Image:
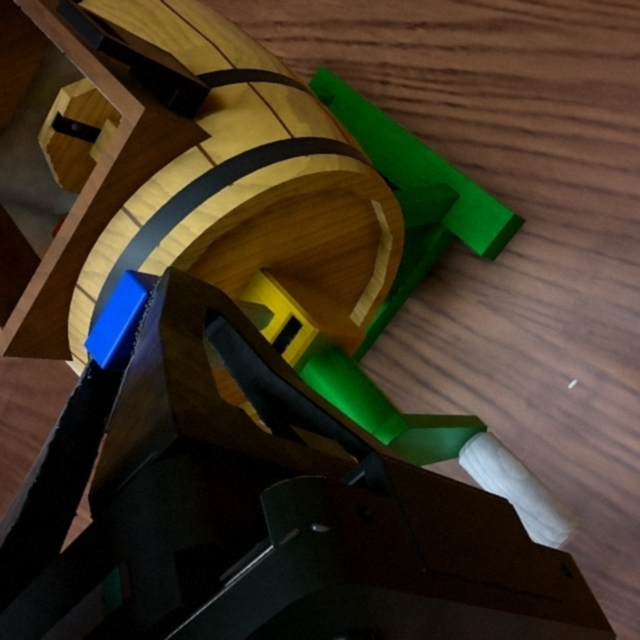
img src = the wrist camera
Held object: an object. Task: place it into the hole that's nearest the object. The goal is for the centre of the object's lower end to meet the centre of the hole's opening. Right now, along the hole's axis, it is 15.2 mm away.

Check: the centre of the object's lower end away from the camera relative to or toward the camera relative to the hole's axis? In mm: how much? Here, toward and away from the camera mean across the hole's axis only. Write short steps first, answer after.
Leading end at [256, 338], hole at [276, 346]
Gap along the axis ≈ 15.2 mm
Pushed straight in, it lands at [289, 342]
Its miss has a component of 12.0 px toward the camera
Scale that way ≈ 2.67 px/mm
Offset = 12.0 / 2.67 = 4.5 mm
So: Toward, 4.5 mm

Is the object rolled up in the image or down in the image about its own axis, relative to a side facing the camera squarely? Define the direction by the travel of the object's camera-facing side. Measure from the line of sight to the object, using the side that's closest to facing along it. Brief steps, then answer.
Across its leading end, its midline runs from [239, 365] to [274, 311]
Square to the camera, that would run from [252, 372] to [261, 304]
So it's rolled about 31° down in the image
So: Down

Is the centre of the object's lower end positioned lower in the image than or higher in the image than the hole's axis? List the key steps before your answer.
Leading end at [256, 338], hole at [276, 346]
Gap along the axis ≈ 15.2 mm
Pushed straight in, it lands at [289, 342]
Its miss has a component of 5.8 px up in the image
Scale that way ≈ 3.37 px/mm
Offset = 5.8 / 3.37 = 1.7 mm
So: Higher

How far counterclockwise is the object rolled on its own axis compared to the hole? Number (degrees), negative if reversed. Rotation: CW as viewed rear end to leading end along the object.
3

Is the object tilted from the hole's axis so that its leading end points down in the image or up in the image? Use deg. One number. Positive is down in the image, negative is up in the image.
0
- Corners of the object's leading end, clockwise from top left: [271, 307], [277, 314], [242, 368], [236, 362]
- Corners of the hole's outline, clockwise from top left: [291, 313], [301, 325], [262, 379], [252, 367]
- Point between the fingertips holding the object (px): [155, 320]
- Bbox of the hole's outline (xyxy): [252, 313, 301, 379]
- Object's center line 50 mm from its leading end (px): [115, 319]
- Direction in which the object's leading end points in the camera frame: [0.56, 0.10, 0.82]
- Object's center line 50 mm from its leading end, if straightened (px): [114, 320]
